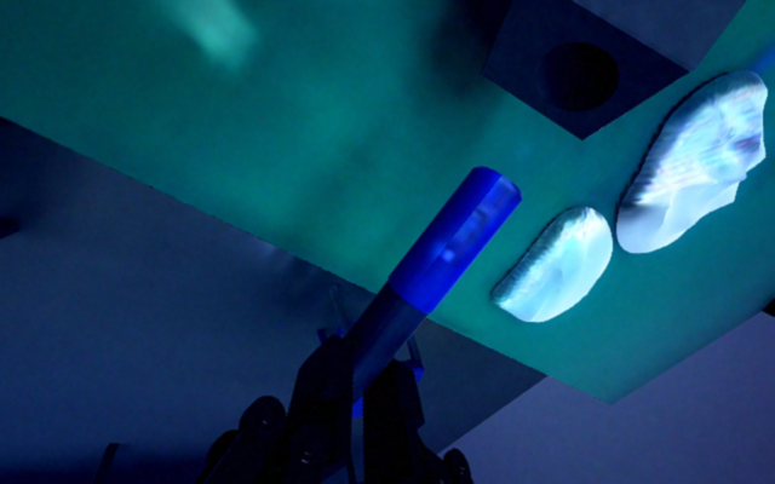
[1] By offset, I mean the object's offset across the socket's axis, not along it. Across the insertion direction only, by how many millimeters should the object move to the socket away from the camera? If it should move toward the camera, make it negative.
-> -4.5 mm
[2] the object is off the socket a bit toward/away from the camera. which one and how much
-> away, 4.5 mm
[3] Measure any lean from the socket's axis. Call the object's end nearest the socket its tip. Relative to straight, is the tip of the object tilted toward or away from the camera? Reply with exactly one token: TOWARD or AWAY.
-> TOWARD
